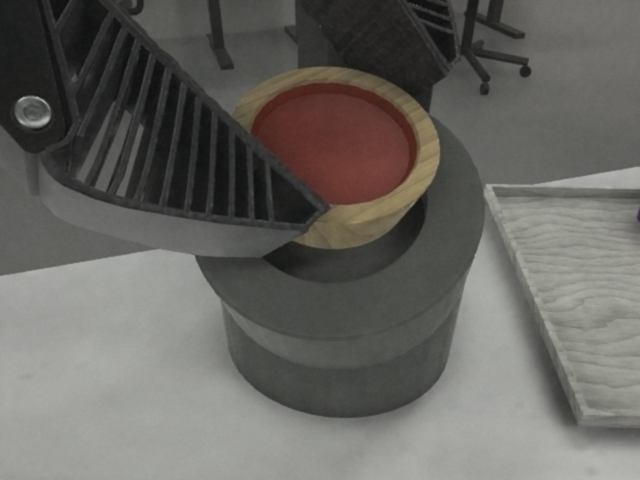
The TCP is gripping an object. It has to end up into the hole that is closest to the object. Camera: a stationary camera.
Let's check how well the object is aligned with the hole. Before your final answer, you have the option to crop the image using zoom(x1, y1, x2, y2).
zoom(140, 50, 490, 400)
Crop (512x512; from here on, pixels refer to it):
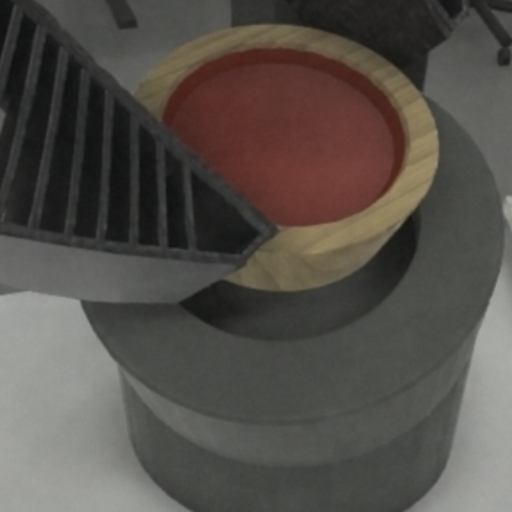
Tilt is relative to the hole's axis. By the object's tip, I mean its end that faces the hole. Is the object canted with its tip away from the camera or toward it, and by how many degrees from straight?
Tip toward the camera, 3°
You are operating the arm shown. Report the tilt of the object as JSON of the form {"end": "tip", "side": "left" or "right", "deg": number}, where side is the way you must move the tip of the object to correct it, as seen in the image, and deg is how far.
{"end": "tip", "side": "right", "deg": 10}
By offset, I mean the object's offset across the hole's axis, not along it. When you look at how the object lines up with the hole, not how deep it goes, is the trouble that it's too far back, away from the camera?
No
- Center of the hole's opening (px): x=282, y=215
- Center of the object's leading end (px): x=276, y=191
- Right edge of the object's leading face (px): x=393, y=187
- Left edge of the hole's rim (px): x=147, y=234
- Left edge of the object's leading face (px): x=154, y=194
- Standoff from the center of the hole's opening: 0.96 cm
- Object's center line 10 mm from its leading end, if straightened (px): x=271, y=157
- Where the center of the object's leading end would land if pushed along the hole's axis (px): x=280, y=219
